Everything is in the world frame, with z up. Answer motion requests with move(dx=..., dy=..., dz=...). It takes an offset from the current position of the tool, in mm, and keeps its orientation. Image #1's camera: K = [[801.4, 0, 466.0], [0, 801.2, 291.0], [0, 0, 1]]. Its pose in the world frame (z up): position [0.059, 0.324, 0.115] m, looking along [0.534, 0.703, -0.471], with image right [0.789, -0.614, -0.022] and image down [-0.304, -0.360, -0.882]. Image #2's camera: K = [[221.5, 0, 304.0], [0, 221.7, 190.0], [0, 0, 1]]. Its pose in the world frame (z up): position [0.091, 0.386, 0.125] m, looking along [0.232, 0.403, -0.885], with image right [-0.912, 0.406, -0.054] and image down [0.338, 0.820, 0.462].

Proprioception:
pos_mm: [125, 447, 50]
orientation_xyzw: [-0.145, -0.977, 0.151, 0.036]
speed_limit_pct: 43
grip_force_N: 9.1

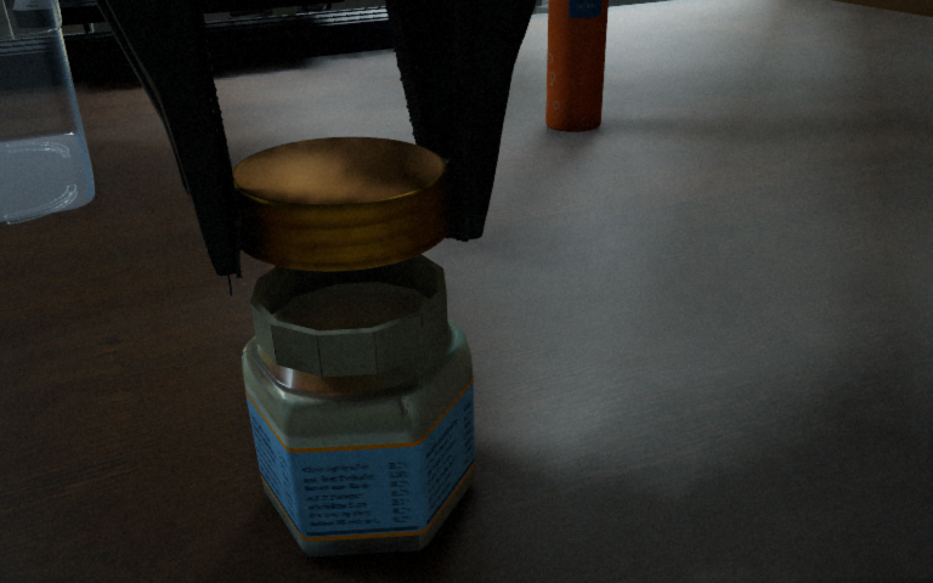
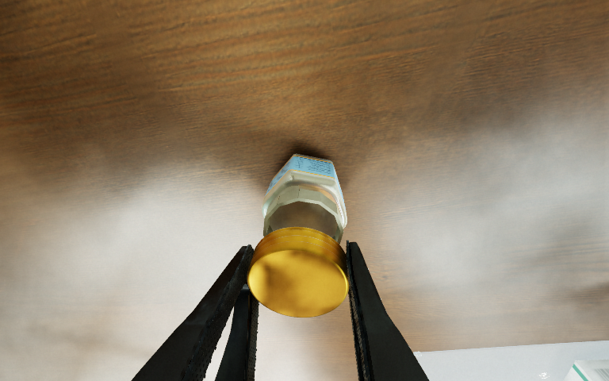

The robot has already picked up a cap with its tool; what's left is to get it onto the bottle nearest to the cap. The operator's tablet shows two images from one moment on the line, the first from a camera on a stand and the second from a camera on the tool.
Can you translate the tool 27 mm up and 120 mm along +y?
move(dx=0, dy=120, dz=27)
